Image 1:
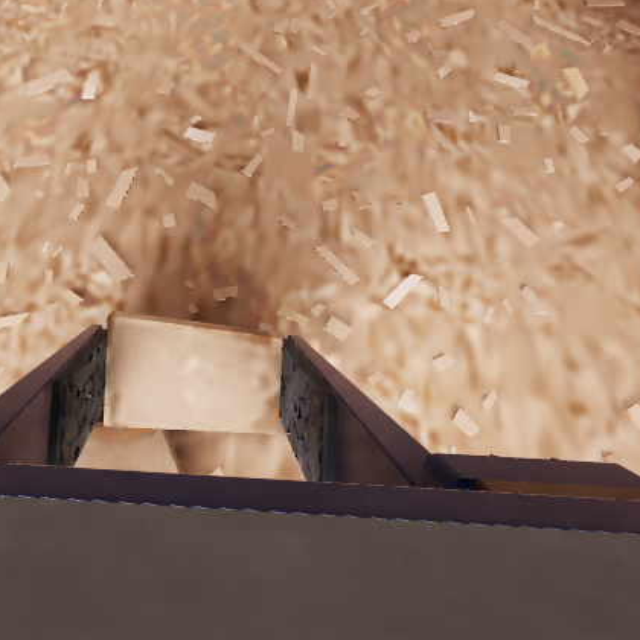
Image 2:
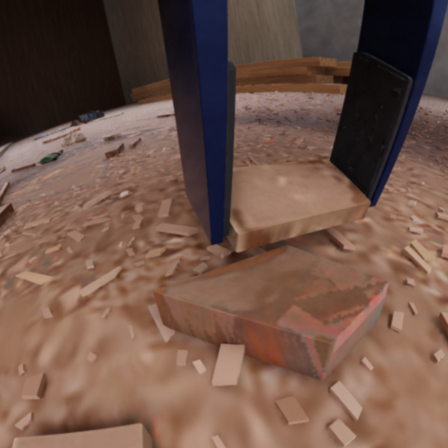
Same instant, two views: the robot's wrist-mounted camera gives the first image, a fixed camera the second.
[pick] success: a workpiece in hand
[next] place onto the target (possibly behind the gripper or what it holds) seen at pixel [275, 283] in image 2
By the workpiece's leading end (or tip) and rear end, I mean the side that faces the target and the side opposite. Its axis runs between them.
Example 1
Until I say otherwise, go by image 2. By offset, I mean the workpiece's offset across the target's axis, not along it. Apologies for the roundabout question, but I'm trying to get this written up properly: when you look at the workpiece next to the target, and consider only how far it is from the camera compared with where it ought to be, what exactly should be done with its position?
Move it closer to the camera
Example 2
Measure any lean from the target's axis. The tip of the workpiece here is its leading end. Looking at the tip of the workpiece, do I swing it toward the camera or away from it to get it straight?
Toward
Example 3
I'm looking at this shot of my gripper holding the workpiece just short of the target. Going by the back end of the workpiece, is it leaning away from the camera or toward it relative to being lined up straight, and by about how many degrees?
Toward the camera, 15°
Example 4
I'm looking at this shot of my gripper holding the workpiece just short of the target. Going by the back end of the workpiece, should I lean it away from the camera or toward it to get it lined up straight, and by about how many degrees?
Away from the camera, 15°
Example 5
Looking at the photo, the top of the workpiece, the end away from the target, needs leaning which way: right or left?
left
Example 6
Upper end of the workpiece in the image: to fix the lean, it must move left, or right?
left
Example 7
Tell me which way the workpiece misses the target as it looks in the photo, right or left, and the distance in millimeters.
Right, 3.1 millimeters
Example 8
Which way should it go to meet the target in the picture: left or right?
Left
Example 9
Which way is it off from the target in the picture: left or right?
Right
